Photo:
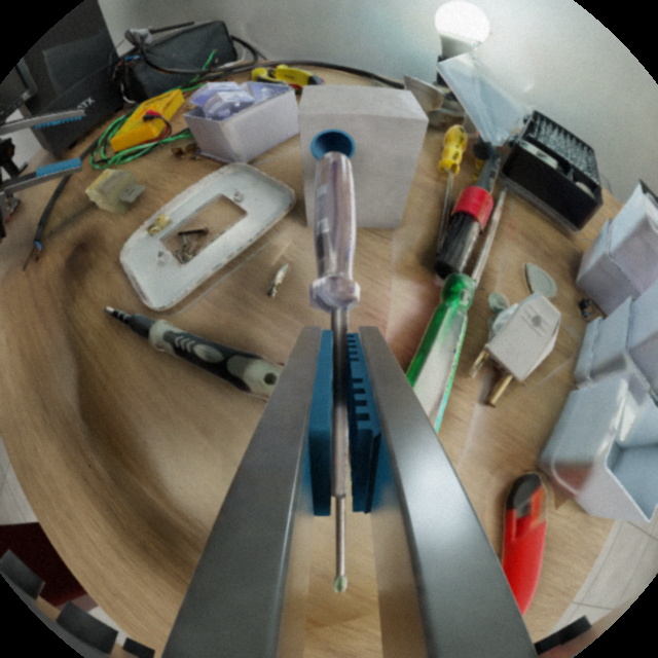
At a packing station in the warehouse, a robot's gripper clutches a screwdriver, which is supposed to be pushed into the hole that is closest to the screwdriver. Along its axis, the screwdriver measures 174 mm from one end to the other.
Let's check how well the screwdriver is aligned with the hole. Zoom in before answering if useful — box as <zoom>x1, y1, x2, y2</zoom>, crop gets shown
<zoom>260, 80, 410, 230</zoom>
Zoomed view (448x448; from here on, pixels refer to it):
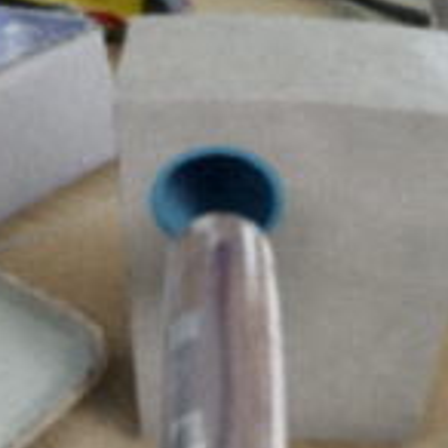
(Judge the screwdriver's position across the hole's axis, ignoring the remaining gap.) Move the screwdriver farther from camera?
No
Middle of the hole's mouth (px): (217, 201)
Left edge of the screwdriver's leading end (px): (175, 244)
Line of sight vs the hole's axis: 32°
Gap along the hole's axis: 7 mm
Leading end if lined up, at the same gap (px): (217, 223)
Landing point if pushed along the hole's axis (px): (219, 221)
